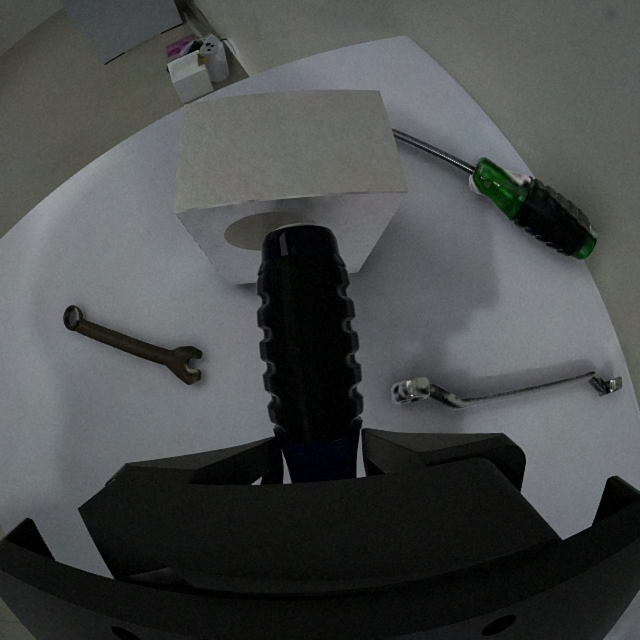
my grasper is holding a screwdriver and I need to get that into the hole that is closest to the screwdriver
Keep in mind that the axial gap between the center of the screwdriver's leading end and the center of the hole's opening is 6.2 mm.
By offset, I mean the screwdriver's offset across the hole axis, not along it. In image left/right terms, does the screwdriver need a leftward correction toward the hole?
Yes
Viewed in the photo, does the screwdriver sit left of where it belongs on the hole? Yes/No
No
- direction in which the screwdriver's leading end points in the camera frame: [-0.10, -0.99, 0.02]
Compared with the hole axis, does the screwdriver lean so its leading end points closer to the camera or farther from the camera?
closer
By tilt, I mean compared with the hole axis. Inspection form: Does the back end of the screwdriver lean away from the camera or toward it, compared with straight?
The back end leans 7° away from the camera.
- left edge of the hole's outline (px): (224, 239)
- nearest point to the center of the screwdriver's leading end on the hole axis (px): (272, 247)
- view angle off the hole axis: 66 degrees
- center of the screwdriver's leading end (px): (297, 228)
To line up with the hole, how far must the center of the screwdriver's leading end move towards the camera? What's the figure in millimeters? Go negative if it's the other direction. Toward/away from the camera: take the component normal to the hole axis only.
-15.9
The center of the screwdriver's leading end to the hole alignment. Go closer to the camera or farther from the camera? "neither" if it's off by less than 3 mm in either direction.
farther
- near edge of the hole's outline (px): (267, 212)
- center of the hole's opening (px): (270, 233)
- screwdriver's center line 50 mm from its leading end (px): (311, 366)
